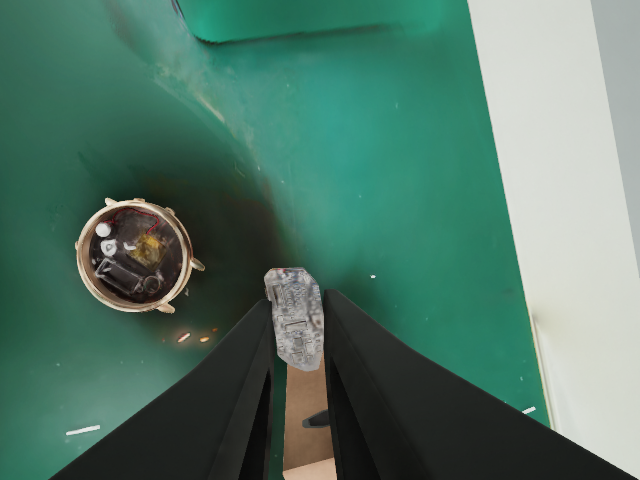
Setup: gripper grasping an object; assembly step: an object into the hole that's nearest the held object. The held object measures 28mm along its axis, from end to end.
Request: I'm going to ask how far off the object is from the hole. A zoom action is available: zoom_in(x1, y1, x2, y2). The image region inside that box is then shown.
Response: zoom_in(180, 230, 430, 480)
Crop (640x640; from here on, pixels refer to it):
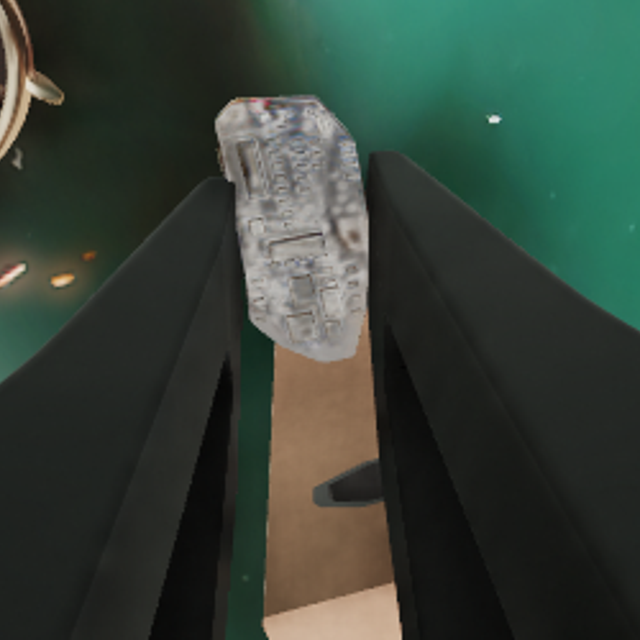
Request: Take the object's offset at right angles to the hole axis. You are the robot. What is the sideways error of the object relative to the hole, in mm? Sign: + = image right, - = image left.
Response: -2.3 mm
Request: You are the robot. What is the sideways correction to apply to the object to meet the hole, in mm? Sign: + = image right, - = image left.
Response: +2.3 mm
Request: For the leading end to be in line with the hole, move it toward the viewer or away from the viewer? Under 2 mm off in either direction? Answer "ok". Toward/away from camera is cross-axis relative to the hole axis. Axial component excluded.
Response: Toward
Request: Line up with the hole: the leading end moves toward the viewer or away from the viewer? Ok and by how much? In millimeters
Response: Toward, 3.8 mm
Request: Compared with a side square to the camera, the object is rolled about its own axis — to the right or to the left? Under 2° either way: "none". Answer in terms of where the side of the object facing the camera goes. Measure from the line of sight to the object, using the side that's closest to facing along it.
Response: Left
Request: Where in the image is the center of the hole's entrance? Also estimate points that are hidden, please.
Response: (400, 473)
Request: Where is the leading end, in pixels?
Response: (332, 358)
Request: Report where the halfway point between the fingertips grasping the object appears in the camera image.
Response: (302, 223)
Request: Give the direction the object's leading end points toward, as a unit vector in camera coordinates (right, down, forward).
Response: [0.17, 0.93, 0.33]
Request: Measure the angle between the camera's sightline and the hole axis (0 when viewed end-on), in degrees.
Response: 42°
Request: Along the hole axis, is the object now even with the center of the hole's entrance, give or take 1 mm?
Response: No
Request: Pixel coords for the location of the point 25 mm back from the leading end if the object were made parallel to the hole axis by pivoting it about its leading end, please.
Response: (249, 136)
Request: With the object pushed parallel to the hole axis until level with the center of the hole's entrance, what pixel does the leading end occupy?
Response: (367, 454)
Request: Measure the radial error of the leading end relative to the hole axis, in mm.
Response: 4.5 mm
